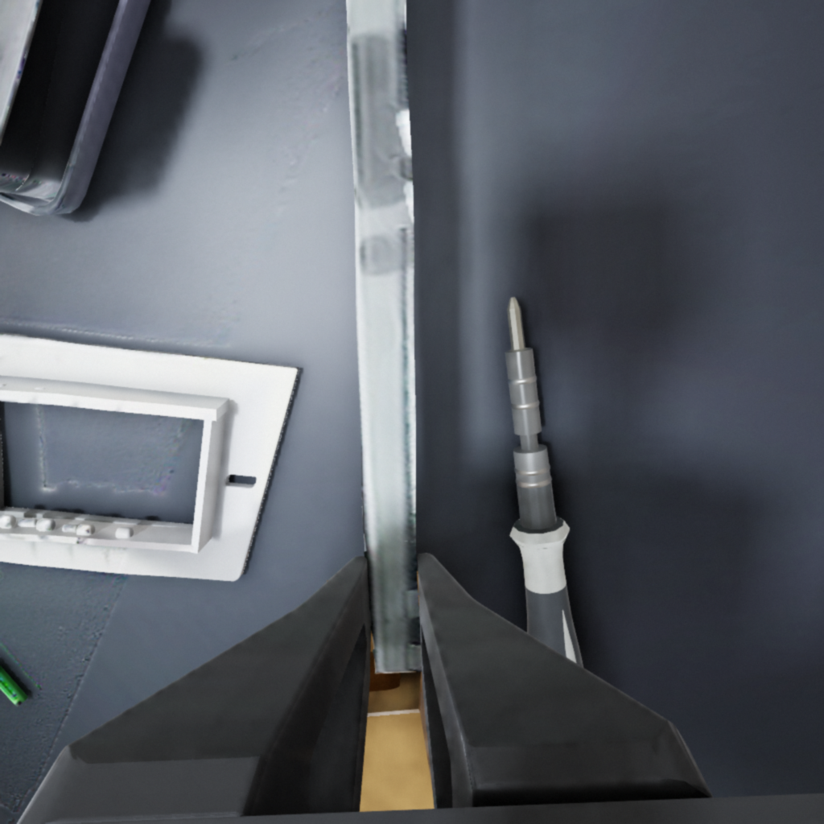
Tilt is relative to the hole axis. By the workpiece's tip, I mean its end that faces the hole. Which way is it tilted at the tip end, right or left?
left

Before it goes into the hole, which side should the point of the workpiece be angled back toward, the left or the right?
It should be angled back toward the right.

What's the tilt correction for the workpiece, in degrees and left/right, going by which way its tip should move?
7° right

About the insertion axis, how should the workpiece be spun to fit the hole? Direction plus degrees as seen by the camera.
CW 6°

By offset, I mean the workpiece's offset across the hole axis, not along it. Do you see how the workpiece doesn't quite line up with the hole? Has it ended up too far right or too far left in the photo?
It's ended up too far right.

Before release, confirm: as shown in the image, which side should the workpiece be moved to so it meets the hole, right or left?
Left

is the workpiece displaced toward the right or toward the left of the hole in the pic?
toward the right

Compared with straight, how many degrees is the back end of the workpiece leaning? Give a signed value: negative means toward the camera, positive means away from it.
+3°

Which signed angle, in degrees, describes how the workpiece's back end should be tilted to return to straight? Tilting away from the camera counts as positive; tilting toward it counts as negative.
-3°
